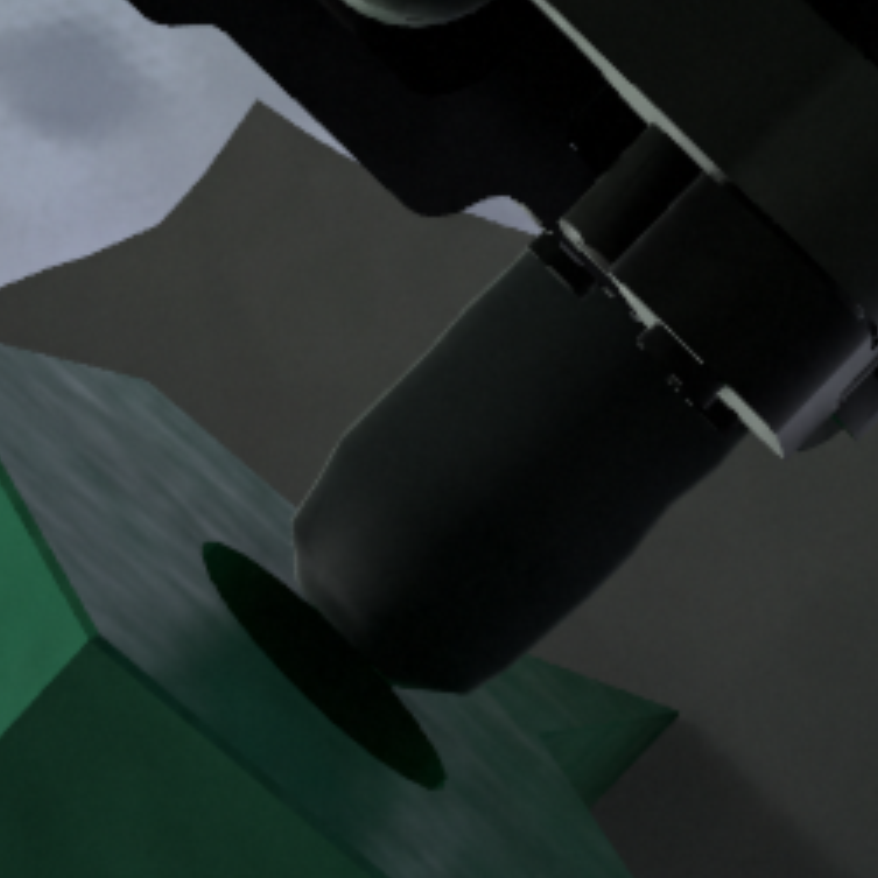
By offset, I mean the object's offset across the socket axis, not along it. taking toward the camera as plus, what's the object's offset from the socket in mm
-6.2 mm
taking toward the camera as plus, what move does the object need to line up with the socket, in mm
+6.2 mm
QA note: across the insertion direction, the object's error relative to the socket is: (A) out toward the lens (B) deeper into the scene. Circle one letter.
B
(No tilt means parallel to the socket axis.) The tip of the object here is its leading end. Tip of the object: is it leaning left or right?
Left.
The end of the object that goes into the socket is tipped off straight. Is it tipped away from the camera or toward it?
toward
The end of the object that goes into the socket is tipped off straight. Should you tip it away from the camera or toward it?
away
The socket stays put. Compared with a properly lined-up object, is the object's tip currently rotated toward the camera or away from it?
The tip is rotated 7° toward the camera.
